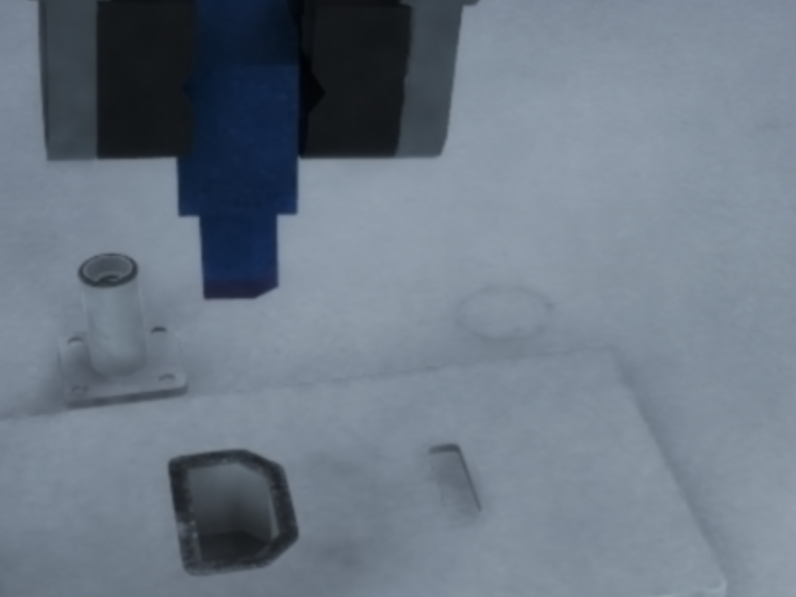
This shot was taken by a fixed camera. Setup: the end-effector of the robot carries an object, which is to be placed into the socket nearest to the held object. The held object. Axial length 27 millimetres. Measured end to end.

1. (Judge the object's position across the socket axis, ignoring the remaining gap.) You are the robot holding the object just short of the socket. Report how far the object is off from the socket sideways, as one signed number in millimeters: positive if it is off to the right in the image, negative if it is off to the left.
+3.4 mm
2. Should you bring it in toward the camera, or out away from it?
In toward the camera
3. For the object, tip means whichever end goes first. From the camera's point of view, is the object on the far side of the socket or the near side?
The far side
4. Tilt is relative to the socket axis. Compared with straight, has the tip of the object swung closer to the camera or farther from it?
closer
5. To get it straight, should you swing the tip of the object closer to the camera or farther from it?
farther
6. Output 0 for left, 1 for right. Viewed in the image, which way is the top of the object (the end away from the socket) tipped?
1
